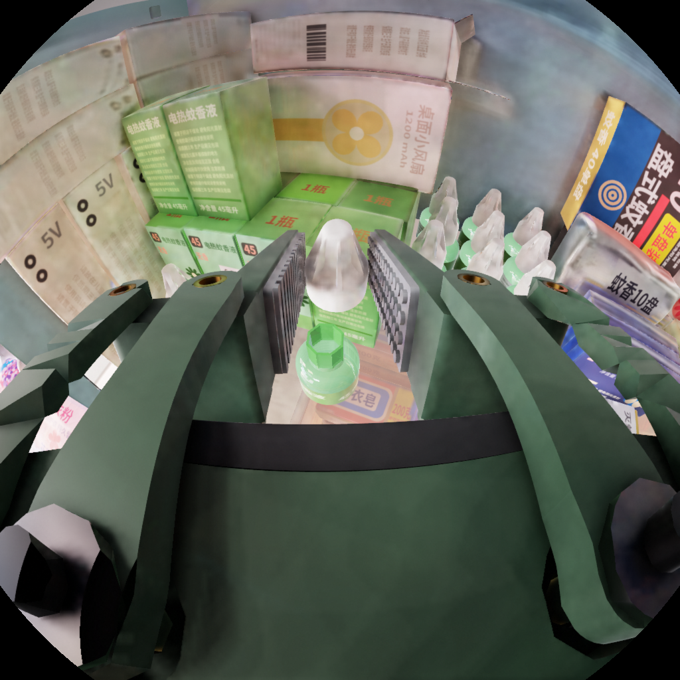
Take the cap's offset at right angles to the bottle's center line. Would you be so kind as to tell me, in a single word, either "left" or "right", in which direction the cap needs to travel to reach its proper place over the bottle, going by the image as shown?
left
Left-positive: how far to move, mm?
7 mm
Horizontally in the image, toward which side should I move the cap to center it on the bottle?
The left.
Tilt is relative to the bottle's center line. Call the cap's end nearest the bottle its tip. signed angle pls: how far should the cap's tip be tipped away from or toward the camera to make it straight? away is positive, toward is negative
-13°
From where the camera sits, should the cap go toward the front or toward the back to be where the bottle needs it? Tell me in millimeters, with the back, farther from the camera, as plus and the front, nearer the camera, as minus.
-5 mm
